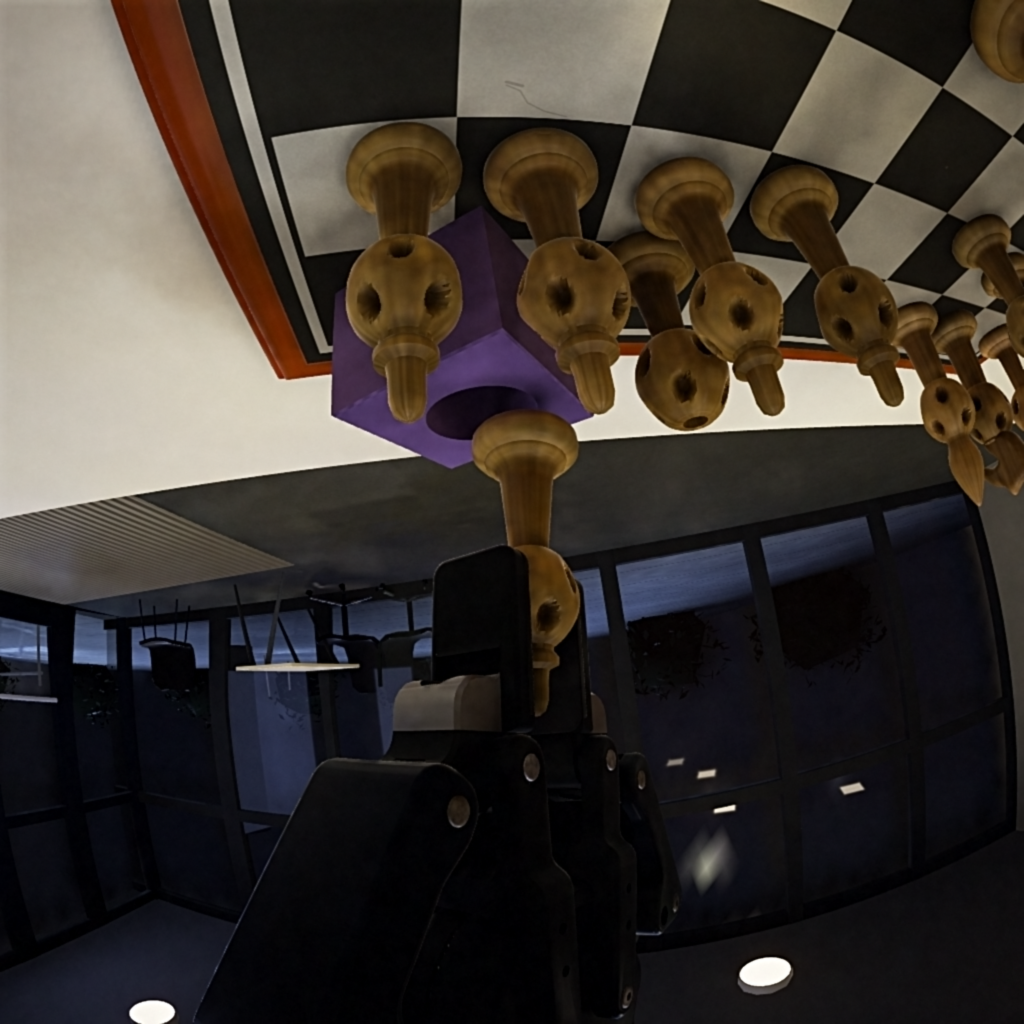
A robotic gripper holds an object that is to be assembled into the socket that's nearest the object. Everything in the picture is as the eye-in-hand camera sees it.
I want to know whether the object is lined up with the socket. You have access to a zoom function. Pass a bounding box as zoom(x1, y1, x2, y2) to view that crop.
zoom(260, 340, 650, 730)
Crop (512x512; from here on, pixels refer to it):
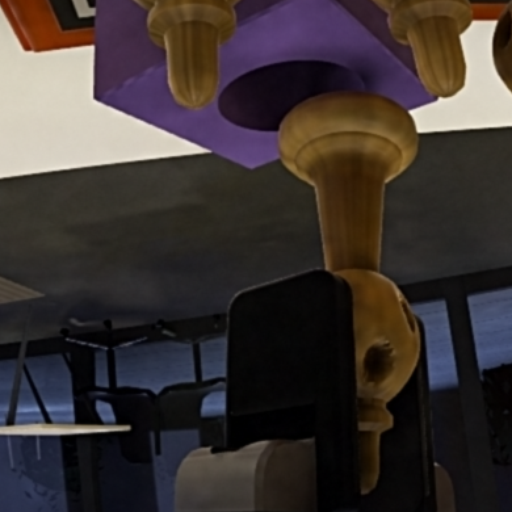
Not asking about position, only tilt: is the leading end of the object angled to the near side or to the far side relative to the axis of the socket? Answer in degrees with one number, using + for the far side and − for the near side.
9
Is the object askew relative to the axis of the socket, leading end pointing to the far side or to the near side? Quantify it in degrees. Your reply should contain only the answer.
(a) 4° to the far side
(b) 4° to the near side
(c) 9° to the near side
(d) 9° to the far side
d
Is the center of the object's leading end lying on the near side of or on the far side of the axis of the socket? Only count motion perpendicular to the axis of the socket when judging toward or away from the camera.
near side
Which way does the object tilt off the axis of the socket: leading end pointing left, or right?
right
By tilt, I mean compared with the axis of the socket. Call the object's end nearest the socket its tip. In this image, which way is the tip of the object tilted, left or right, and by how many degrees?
Right, 6 degrees
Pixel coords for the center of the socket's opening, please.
(291, 99)
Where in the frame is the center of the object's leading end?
(347, 129)
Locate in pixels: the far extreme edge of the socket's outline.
(298, 129)
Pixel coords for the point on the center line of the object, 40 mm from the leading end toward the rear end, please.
(354, 325)
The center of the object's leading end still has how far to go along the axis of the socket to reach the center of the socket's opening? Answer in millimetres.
9.7 mm
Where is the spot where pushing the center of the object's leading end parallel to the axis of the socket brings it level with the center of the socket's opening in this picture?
(340, 86)
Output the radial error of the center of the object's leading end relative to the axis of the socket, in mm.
10.4 mm
